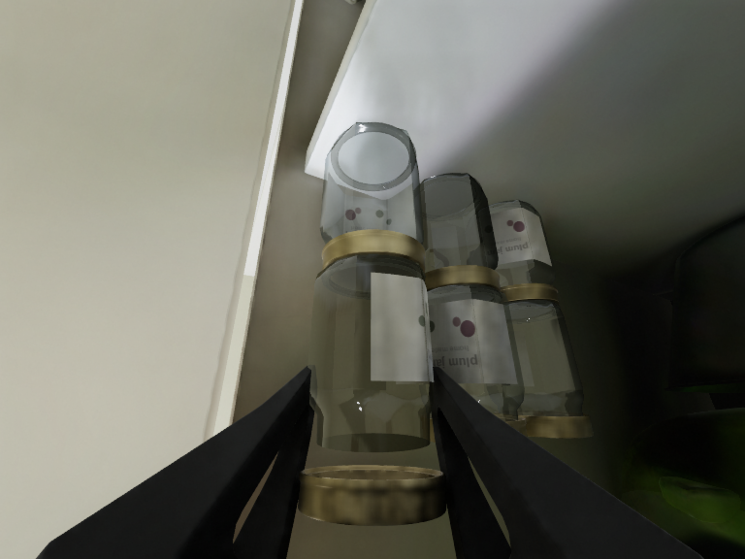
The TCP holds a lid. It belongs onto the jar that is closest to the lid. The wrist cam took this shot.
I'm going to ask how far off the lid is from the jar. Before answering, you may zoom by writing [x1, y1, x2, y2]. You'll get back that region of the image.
[230, 289, 500, 559]
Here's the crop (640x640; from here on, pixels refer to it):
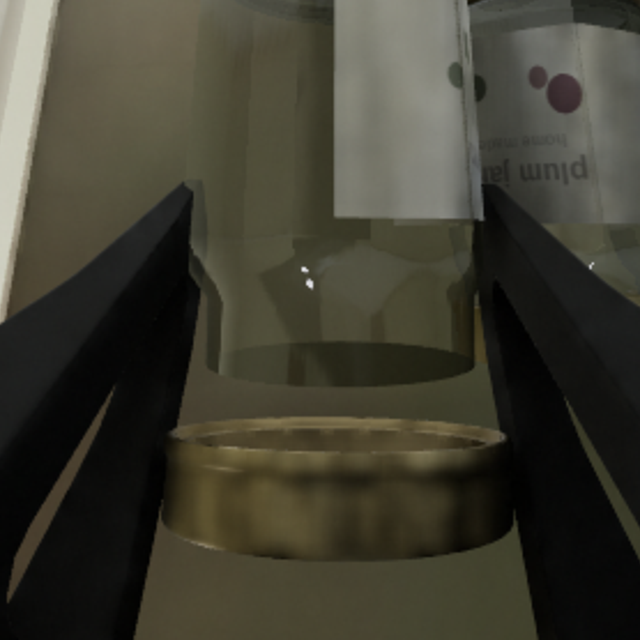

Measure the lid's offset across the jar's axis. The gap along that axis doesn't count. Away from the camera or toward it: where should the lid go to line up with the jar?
Away from it

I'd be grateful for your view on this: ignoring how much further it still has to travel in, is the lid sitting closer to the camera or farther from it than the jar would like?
closer

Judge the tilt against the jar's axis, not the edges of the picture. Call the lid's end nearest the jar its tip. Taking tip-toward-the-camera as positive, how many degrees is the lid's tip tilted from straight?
-8 degrees

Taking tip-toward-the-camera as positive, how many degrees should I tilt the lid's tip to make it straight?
8 degrees
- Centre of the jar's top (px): [340, 360]
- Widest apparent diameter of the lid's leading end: 347 px
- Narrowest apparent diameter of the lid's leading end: 36 px
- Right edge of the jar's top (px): [474, 361]
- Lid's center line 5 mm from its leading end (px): [337, 474]
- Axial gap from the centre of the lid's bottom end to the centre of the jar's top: 7.8 mm
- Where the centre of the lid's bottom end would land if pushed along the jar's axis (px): [338, 367]
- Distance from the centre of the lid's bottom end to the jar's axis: 6.2 mm
